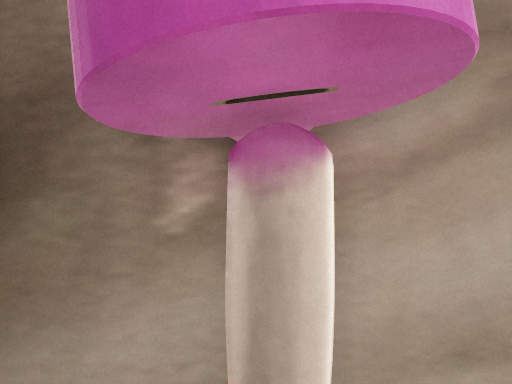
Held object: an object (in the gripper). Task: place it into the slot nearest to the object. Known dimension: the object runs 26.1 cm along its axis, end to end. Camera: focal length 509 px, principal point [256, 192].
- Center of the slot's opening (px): [275, 95]
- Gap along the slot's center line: 5 mm
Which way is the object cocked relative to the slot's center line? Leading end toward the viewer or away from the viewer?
Away
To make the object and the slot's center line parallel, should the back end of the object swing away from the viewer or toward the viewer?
Away
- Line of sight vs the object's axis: 66°
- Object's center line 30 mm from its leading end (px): [282, 312]
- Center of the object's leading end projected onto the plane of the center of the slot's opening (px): [276, 95]
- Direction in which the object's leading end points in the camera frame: [0.00, -0.96, 0.27]
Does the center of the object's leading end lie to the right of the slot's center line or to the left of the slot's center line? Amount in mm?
0 mm
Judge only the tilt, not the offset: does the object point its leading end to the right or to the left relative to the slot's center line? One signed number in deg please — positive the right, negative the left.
6
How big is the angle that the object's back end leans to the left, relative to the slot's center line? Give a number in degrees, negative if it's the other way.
6
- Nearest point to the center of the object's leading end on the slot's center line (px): [279, 124]
